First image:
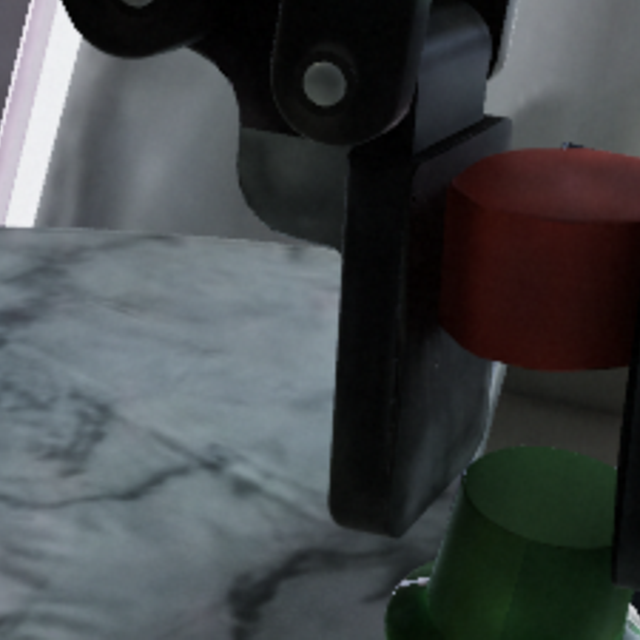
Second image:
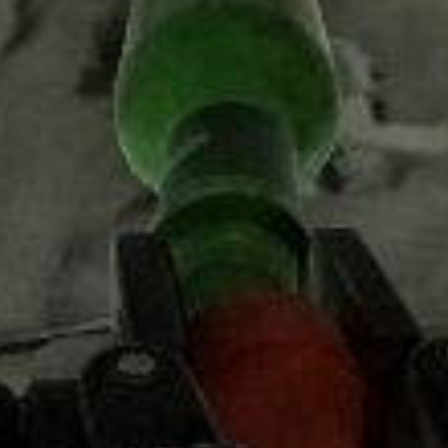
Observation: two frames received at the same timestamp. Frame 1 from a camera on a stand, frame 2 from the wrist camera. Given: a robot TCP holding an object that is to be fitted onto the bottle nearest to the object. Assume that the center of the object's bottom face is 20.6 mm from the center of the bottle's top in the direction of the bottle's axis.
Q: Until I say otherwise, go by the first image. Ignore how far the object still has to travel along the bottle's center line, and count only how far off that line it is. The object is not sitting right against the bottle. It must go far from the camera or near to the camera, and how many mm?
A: Far from the camera, by 6 mm.
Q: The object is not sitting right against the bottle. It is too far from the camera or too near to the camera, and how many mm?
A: Too near to the camera, by 6 mm.
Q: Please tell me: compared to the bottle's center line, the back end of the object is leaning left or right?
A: Left
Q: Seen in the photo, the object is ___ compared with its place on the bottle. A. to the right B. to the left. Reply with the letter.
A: B
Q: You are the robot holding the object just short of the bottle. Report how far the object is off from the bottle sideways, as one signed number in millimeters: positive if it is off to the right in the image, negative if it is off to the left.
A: -5 mm
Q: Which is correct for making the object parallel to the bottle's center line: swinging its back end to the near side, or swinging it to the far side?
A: Far side
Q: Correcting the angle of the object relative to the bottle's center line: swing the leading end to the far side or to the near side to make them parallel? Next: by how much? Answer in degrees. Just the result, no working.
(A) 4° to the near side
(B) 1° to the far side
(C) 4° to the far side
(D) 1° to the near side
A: A
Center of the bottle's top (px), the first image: (559, 493)
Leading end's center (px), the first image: (563, 319)
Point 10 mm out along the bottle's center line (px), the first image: (585, 405)
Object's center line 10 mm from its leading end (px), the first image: (571, 223)
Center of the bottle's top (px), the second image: (229, 325)
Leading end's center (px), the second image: (255, 370)
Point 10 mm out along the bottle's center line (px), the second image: (228, 364)
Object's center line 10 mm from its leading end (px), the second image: (269, 409)
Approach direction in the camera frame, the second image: [0.14, -0.48, 0.87]
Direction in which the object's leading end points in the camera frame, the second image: [-0.02, -0.38, 0.92]
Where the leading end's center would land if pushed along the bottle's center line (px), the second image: (253, 288)
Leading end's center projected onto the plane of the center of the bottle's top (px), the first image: (508, 510)
